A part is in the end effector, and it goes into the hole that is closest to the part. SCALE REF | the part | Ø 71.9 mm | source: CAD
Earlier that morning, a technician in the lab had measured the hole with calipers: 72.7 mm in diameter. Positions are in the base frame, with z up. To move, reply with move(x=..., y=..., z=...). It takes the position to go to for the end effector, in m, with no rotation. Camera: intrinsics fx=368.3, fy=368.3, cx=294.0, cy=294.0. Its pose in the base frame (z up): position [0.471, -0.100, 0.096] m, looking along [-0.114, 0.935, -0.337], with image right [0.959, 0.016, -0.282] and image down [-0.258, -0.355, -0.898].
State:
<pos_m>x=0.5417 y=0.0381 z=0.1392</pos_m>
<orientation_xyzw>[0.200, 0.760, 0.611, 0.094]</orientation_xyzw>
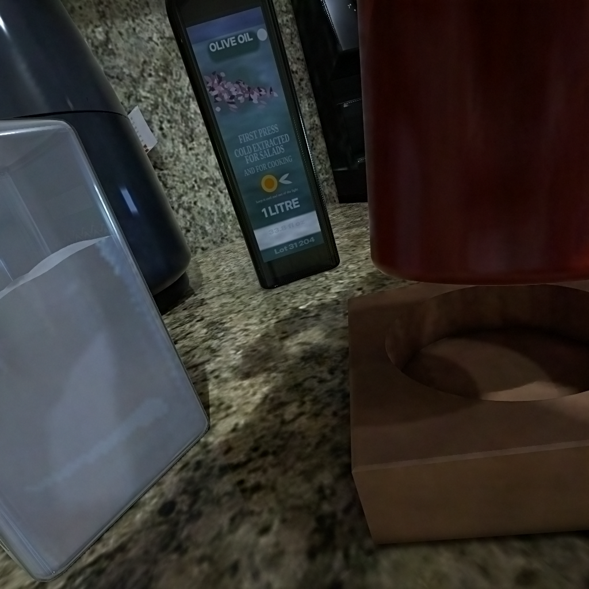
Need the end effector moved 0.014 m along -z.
move(x=0.5417, y=0.0381, z=0.1252)
